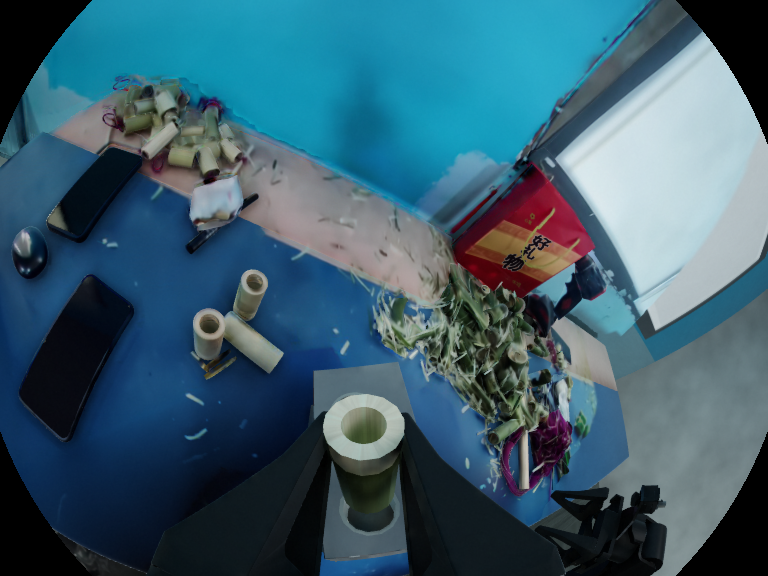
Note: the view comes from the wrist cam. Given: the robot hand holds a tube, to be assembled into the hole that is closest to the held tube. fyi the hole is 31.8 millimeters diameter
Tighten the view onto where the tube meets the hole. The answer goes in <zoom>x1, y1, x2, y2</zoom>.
<zoom>300, 410, 450, 560</zoom>
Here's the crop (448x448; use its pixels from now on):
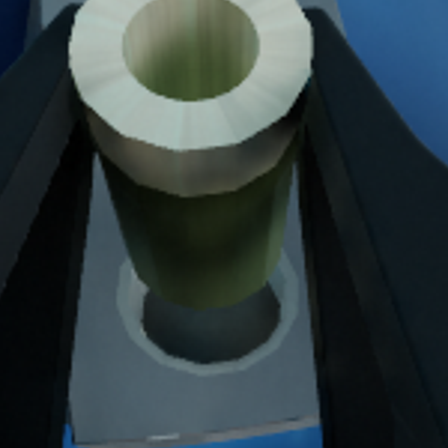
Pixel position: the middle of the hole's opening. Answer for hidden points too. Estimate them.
(207, 292)
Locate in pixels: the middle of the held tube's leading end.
(204, 241)
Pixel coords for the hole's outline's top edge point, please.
(209, 223)
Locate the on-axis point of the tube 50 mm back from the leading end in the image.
(193, 104)
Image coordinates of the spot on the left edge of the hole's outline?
(127, 289)
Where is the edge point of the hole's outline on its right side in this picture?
(287, 293)
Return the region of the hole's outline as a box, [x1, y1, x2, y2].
[128, 224, 286, 363]
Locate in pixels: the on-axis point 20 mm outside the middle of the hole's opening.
(204, 271)
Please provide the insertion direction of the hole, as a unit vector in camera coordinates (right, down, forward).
[-0.01, 0.84, 0.54]
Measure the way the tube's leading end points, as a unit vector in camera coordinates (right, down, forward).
[-0.02, 0.88, 0.48]
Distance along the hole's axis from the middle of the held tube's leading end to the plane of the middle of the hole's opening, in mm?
Unclear when looking along the axis: roughly 29 to 48 mm. A side view would settle it.
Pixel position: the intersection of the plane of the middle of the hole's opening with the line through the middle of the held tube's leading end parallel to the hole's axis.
(209, 283)
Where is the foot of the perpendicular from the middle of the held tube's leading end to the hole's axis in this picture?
(201, 252)
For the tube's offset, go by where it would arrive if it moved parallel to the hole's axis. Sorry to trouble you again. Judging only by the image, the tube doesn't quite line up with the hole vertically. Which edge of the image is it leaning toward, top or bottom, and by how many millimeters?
Top, 2.1 mm
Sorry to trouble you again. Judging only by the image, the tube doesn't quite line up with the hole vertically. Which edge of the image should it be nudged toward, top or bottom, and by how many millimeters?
Bottom, 2.1 mm
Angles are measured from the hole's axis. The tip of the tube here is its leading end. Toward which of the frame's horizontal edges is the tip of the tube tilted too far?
Toward the bottom edge
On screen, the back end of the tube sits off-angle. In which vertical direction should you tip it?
Down
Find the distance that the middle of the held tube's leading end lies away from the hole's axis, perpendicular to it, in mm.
2.1 mm
